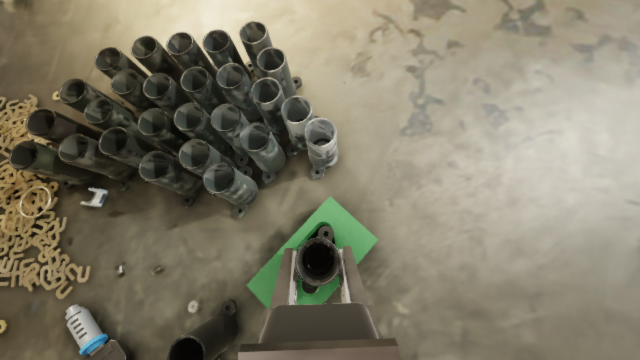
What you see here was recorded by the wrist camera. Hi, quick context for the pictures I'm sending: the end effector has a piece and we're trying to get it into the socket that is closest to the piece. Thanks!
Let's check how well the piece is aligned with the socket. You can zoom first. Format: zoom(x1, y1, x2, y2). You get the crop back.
zoom(260, 190, 400, 330)
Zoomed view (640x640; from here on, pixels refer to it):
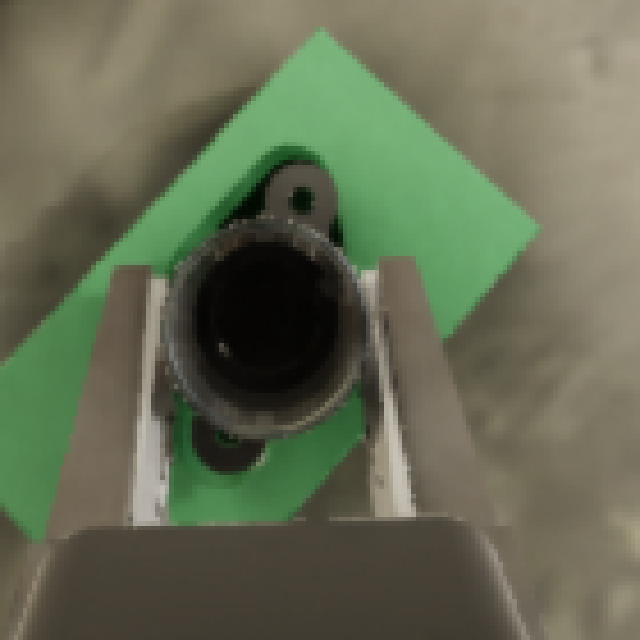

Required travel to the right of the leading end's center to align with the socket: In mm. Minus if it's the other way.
-1.6

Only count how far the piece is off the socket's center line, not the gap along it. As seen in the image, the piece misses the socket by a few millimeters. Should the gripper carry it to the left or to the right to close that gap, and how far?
To the left, 1.6 mm

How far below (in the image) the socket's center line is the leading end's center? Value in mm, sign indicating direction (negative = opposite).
0.1

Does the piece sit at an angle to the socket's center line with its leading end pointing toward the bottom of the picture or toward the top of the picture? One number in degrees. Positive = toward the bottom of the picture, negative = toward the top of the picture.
1.3

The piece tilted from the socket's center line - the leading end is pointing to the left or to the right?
left

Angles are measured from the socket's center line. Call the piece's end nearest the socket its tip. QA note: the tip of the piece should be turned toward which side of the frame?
Right

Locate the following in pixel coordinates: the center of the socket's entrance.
(256, 311)

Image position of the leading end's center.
(266, 312)

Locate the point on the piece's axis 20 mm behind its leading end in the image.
(266, 317)

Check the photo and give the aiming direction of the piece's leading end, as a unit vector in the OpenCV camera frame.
[0.00, 0.27, 0.96]

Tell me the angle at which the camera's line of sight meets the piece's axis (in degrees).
1.8 degrees

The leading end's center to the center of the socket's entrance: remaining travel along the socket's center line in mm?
Unclear from nearly end-on: roughly 0 to 11 mm. A side view would settle it.

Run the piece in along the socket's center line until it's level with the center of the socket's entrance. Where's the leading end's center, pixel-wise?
(267, 311)

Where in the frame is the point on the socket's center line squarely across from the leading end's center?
(255, 312)
